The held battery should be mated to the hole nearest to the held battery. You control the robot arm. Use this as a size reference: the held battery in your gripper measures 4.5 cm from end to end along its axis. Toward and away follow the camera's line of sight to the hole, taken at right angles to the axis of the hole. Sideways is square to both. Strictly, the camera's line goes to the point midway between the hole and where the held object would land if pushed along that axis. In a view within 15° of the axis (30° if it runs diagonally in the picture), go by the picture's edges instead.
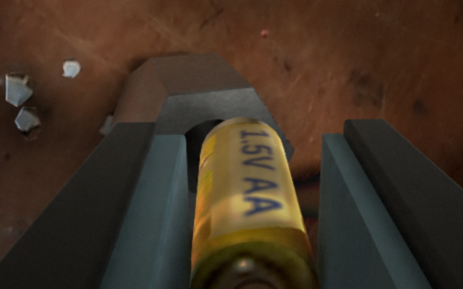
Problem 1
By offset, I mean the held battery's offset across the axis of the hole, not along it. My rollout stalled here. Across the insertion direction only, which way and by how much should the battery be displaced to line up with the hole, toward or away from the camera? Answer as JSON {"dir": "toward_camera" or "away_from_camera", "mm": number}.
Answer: {"dir": "away_from_camera", "mm": 9.6}
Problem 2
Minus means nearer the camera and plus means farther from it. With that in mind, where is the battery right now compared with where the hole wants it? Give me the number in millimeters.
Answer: -9.6 mm
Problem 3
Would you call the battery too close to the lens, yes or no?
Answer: Yes
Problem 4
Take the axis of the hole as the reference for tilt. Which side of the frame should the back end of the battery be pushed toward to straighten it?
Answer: Right
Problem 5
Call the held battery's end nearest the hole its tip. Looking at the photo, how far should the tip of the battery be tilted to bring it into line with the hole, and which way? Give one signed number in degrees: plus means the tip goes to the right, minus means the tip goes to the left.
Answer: -10°
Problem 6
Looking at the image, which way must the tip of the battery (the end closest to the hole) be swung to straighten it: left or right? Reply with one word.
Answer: left
